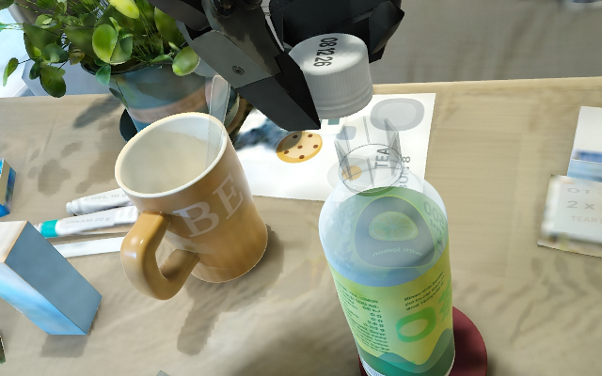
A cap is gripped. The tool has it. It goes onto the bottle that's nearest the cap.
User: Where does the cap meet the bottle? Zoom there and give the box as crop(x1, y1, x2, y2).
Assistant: crop(220, 0, 430, 210)
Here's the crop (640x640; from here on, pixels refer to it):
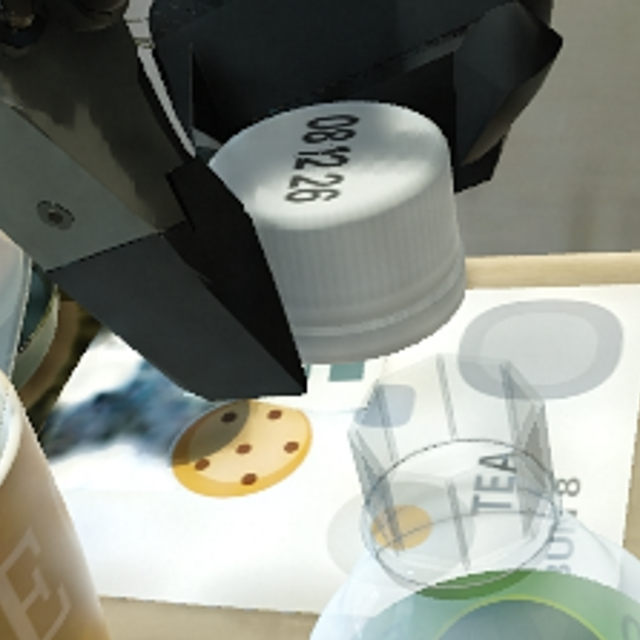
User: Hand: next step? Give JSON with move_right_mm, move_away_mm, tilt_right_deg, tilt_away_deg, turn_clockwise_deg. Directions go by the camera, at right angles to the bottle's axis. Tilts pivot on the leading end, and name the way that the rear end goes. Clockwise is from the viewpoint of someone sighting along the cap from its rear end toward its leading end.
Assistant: {"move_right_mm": 9.5, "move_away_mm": -6.9, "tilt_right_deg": -4, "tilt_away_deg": -5, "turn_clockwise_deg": 0}
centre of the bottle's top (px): (443, 416)
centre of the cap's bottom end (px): (345, 299)
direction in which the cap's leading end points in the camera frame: [0.16, 0.74, 0.66]
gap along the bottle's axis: 17.7 mm
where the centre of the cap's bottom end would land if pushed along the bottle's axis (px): (368, 399)
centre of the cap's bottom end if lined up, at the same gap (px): (424, 314)
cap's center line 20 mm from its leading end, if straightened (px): (314, 170)
